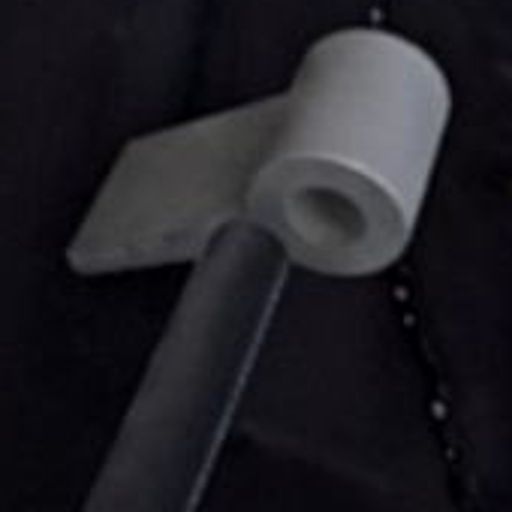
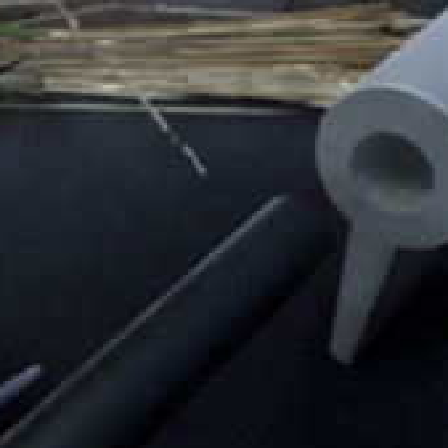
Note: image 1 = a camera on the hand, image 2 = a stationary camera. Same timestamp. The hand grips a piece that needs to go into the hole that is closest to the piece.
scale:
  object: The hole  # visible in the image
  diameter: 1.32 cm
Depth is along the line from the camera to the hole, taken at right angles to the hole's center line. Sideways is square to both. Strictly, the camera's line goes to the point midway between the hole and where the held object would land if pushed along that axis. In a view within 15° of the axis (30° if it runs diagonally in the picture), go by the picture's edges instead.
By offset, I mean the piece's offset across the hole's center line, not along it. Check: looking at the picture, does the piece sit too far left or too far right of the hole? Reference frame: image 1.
Too far left
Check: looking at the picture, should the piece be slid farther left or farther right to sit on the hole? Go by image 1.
Farther right
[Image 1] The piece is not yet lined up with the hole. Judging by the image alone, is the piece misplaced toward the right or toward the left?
Toward the left
